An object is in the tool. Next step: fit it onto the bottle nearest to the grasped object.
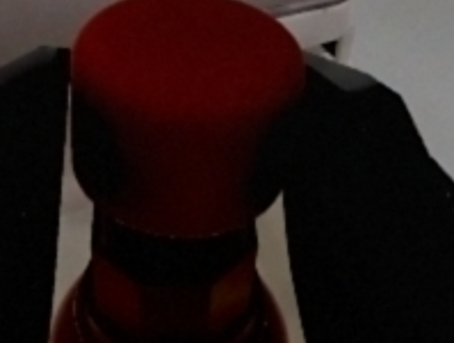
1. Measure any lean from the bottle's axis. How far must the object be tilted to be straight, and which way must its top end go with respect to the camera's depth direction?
2 degrees, top end toward the camera
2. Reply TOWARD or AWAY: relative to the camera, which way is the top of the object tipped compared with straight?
AWAY
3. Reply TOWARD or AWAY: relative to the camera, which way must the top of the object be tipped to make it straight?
TOWARD
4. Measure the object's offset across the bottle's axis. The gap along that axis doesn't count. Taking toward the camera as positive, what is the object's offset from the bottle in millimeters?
-5 mm
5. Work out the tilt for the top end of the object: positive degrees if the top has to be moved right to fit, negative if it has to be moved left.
-3°
